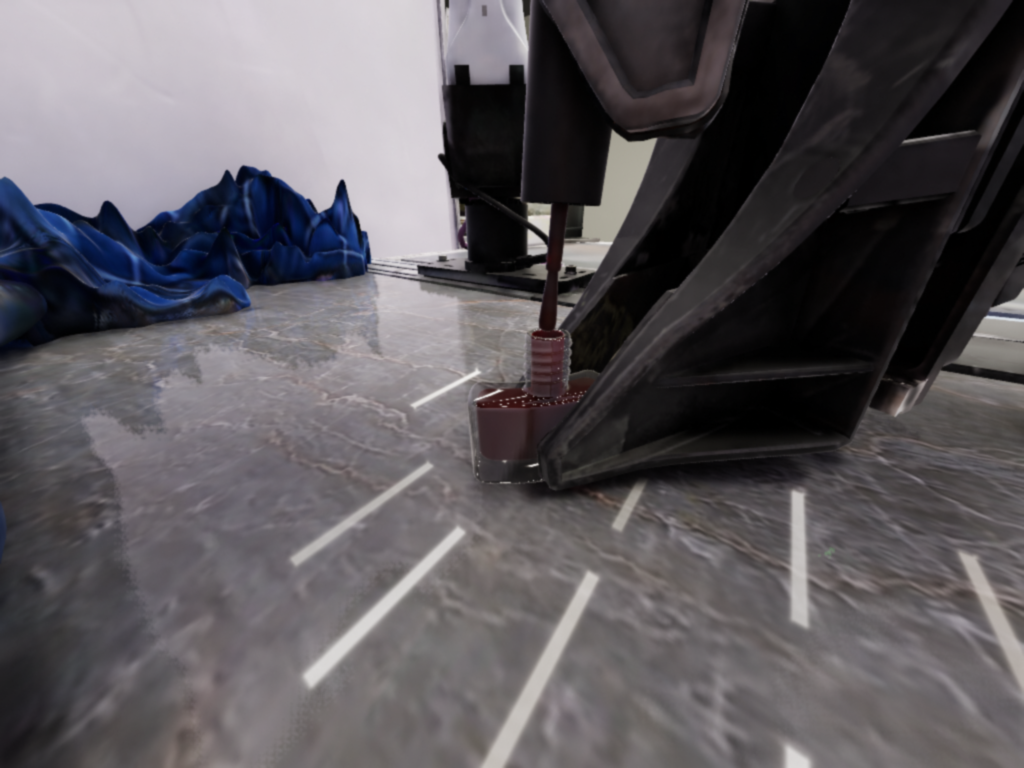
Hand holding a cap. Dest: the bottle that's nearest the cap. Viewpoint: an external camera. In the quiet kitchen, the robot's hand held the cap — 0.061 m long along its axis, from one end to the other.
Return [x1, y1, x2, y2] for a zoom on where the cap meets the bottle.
[450, 150, 680, 380]
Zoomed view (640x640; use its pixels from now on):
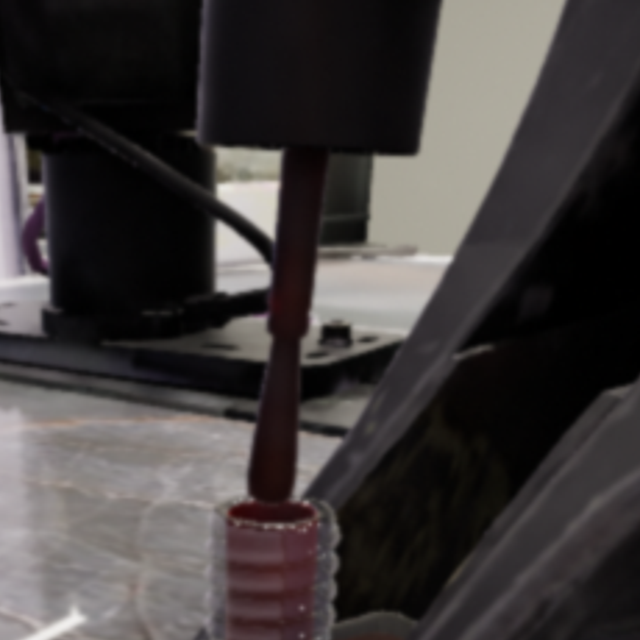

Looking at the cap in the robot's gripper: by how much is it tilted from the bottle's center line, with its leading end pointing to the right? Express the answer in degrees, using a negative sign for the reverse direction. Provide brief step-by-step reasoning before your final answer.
Leading end at (269, 499)
30 mm back along its center line: (313, 61)
If it were straight, that would be at (285, 61)
The difference has a component of 27.7 px to the right
At about 15.35 px/mm, that's 27.7 / 15.35 = 1.8 mm
Its top leans asin(1.8 / 30) = 3° that way, so its leading end points to the left
Answer: -3

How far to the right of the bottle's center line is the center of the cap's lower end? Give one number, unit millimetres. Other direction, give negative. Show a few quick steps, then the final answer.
Leading end at (269, 499), bottle at (272, 511)
Gap along the axis ≈ 2.6 mm
Pushed straight in, it lands at (267, 529)
Its miss has a component of 3.7 px to the left
Scale that way ≈ 11.86 px/mm
Offset = 3.7 / 11.86 = 0.3 mm
Answer: -0.3

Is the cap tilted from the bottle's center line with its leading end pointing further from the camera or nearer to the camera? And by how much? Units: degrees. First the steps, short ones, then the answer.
Leading end at (269, 499)
30 mm back along its center line: (313, 61)
If it were straight, that would be at (285, 61)
The difference has a component of 0.4 px nearer to the camera
At about 1.7 px/mm, that's 0.4 / 1.7 = 0.2 mm
Its top leans asin(0.2 / 30) = 0° that way
Answer: 0°

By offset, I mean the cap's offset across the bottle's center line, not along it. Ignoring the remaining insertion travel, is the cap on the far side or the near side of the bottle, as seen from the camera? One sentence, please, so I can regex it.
It is on the near side.

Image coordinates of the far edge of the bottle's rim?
(272, 498)

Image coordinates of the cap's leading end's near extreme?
(268, 507)

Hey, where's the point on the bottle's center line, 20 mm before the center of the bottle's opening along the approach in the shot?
(282, 262)

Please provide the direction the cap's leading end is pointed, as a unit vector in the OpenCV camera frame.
[-0.05, 0.88, 0.47]
